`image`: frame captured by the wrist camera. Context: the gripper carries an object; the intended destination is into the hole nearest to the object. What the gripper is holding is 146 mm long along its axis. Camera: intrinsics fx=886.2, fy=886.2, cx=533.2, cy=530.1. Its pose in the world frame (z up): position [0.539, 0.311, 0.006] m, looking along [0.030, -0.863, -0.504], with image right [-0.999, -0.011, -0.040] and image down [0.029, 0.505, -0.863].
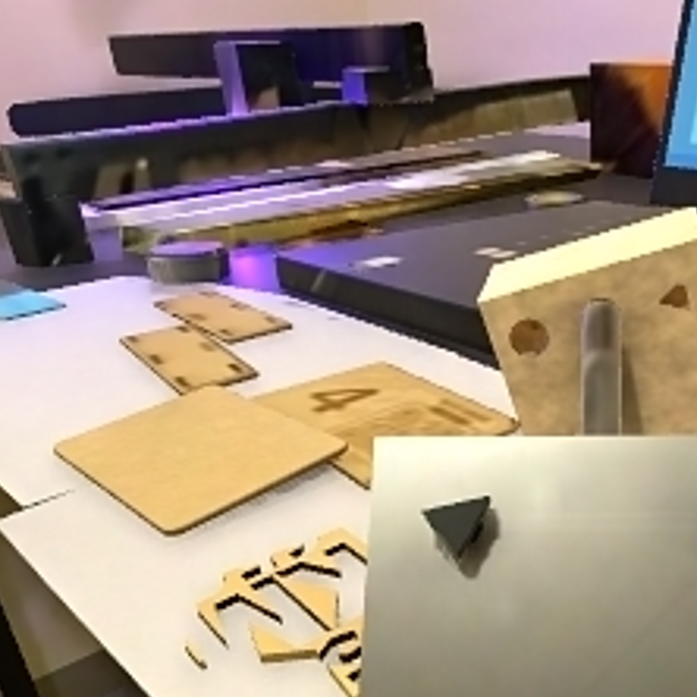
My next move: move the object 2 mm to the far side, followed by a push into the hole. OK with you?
Not yet. Tilt the object's tail end 29° to the near side, pivoting on its leading end. Then make that move, and slide it straight in.
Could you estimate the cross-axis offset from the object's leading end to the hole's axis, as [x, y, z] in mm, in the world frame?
[-0.1, 0.0, -1.9]
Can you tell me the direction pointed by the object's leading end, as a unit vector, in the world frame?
[-0.05, -0.87, 0.49]
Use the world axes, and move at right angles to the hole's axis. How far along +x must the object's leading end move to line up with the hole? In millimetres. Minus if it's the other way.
0
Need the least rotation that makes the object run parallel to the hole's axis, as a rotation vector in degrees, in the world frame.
[29, -2, -1]
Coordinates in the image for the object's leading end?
(601,313)
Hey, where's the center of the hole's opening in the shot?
(601,318)
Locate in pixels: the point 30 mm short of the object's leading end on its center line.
(601,423)
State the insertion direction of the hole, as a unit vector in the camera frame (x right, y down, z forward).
[0.08, -0.51, 0.86]
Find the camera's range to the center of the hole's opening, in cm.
20.3 cm
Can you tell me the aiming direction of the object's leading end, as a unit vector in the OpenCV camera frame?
[0.04, -0.86, 0.51]
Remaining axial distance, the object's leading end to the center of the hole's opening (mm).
3 mm
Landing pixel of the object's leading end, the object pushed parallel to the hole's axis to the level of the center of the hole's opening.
(601,309)
